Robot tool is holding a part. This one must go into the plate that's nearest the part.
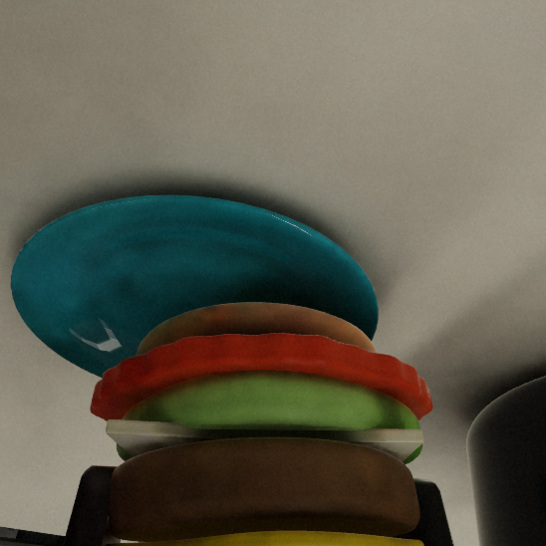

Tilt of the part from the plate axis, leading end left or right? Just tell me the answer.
Left
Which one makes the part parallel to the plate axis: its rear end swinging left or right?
Left
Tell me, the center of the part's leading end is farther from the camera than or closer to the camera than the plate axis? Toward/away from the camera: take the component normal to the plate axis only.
Closer
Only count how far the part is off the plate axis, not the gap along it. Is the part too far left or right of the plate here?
right
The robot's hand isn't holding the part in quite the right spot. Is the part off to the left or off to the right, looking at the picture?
It's off to the right.
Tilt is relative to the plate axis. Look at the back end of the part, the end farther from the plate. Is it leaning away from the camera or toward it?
Away
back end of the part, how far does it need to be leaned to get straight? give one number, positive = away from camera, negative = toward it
-5.7°
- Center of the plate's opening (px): (201, 324)
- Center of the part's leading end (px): (256, 350)
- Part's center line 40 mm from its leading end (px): (255, 532)
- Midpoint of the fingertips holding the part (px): (258, 461)
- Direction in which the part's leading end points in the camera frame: [-0.01, -0.80, 0.59]
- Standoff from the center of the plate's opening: 8 mm
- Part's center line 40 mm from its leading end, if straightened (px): (239, 528)
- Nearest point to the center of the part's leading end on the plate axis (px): (196, 350)
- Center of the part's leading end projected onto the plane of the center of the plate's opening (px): (259, 324)
